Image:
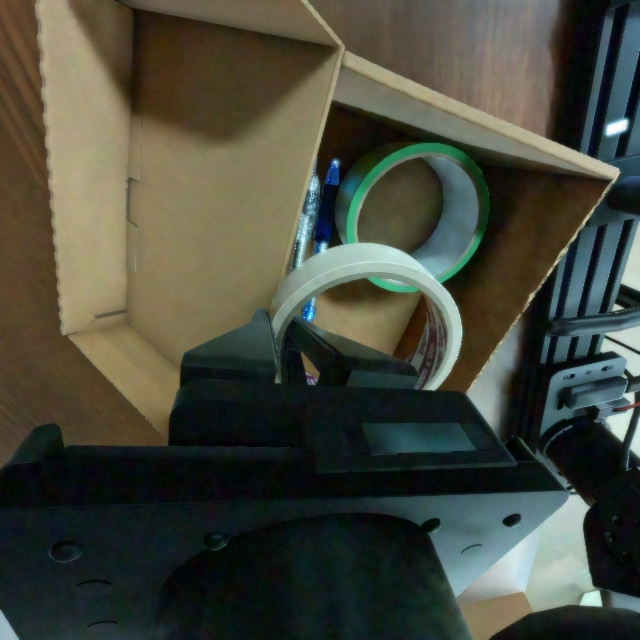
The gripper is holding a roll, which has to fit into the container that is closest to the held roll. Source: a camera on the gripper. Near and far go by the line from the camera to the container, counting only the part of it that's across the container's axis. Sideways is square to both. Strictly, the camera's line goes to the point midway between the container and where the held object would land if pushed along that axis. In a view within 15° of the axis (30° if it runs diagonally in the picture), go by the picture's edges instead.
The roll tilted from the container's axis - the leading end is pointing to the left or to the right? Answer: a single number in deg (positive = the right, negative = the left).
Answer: +1
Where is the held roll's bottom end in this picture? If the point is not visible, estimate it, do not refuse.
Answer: (354, 327)
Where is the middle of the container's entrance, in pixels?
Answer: (398, 317)
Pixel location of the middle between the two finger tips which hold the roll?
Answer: (274, 323)
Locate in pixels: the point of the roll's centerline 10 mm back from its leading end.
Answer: (358, 338)
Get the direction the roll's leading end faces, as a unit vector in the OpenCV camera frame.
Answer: [-0.09, -0.51, 0.86]
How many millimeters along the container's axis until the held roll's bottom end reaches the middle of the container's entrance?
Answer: 4.7 mm
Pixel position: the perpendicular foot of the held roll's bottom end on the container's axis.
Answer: (401, 322)
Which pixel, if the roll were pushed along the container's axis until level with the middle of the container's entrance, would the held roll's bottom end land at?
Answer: (352, 323)
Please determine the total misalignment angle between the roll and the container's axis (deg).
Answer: 1
